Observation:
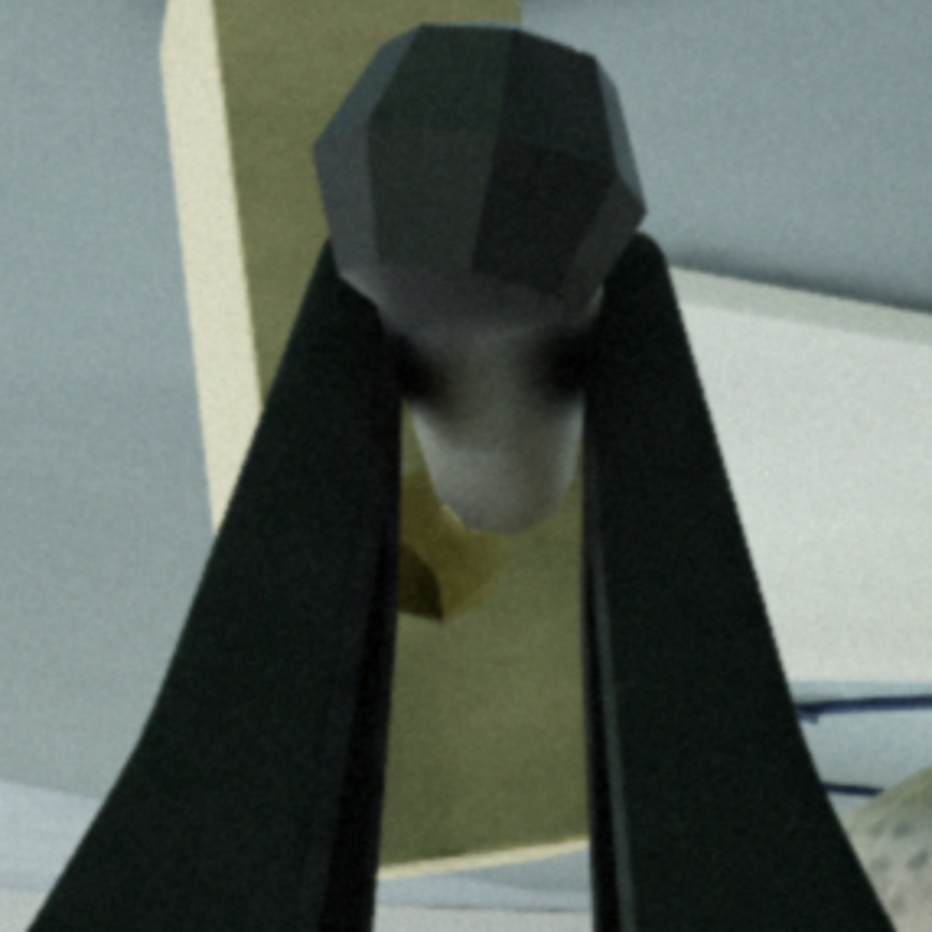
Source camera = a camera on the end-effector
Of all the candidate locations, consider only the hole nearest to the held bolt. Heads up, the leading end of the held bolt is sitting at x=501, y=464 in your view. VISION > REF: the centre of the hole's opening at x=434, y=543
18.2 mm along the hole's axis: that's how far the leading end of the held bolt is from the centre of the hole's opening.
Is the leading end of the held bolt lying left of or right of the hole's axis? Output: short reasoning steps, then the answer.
Leading end at x=501, y=464, hole at x=434, y=543
Gap along the axis ≈ 18.2 mm
Pushed straight in, it lands at x=456, y=512
Its miss has a component of 22.4 px right
Scale that way ≈ 11.63 px/mm
Offset = 22.4 / 11.63 = 1.9 mm
Answer: right
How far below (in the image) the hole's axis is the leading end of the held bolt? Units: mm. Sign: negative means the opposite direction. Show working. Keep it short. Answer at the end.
Leading end at x=501, y=464, hole at x=434, y=543
Gap along the axis ≈ 18.2 mm
Pushed straight in, it lands at x=456, y=512
Its miss has a component of 31.4 px up in the image
Scale that way ≈ 11.69 px/mm
Offset = 31.4 / 11.69 = 2.7 mm
Answer: -2.7
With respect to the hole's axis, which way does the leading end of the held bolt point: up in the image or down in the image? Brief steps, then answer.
Leading end at x=501, y=464
50 mm back along its center line: x=489, y=330
If it were straight, that would be at x=695, y=257
The difference has a component of 73.7 px down in the image
At about 17.44 px/mm, that's 73.7 / 17.44 = 4.2 mm
Its tail end leans asin(4.2 / 50) = 5° that way, so its leading end points up in the image
Answer: up
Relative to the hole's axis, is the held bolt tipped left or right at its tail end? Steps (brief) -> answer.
Leading end at x=501, y=464
50 mm back along its center line: x=489, y=330
If it were straight, that would be at x=695, y=257
The difference has a component of 202.5 px left
At about 17.84 px/mm, that's 202.5 / 17.84 = 11.4 mm
Its tail end leans asin(11.4 / 50) = 13° that way, so its leading end points right
Answer: left
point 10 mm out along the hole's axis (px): x=457, y=519
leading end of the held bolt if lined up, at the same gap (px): x=478, y=497
